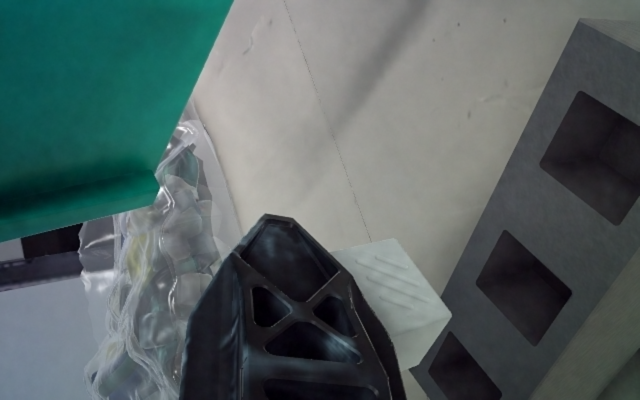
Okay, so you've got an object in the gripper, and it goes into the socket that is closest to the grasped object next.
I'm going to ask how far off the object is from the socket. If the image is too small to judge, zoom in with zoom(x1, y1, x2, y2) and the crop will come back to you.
zoom(280, 70, 610, 400)
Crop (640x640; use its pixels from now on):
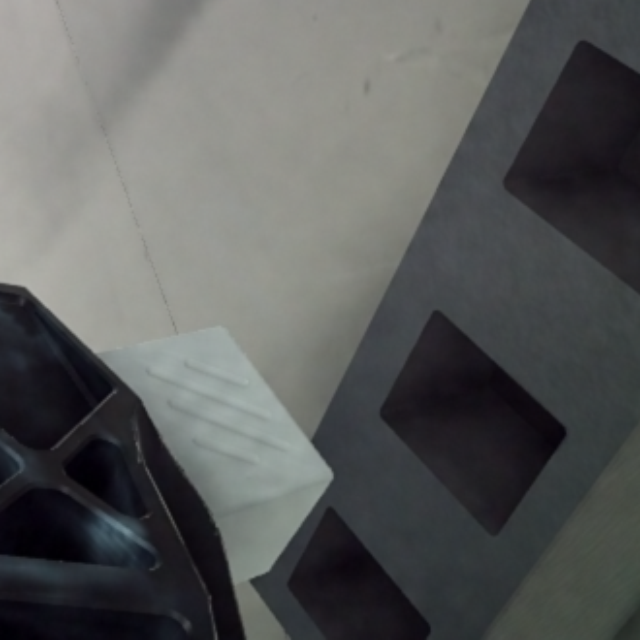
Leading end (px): (247, 447)
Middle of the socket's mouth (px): (464, 421)
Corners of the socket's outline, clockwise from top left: (435, 306), (569, 430), (494, 539), (377, 414)
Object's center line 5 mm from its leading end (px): (208, 459)
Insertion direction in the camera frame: [0.85, -0.13, 0.51]
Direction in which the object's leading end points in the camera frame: [0.85, -0.13, 0.51]
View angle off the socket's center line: 43 degrees
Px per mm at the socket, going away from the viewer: 6.5
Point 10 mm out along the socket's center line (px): (404, 439)
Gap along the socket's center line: 33.9 mm
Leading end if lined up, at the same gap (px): (239, 489)
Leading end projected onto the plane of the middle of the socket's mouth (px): (474, 384)
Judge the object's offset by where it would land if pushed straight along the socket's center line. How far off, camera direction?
3.4 mm too close to the camera.
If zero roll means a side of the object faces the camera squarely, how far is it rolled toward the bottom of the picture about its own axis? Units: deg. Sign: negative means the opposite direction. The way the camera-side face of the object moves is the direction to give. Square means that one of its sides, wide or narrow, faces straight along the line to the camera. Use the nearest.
-28
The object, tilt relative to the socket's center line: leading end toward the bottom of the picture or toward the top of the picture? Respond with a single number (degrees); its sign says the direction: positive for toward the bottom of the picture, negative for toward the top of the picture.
-1
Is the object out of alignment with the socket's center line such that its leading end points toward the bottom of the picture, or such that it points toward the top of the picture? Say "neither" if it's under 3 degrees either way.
neither
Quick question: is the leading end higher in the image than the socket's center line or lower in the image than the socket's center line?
Higher
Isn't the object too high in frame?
Yes
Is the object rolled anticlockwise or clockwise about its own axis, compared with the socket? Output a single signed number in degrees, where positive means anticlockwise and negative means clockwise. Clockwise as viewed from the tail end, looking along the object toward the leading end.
-6
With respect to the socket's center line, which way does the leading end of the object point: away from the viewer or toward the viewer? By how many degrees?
0 degrees
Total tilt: 1 degree
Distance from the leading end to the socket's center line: 5.0 mm
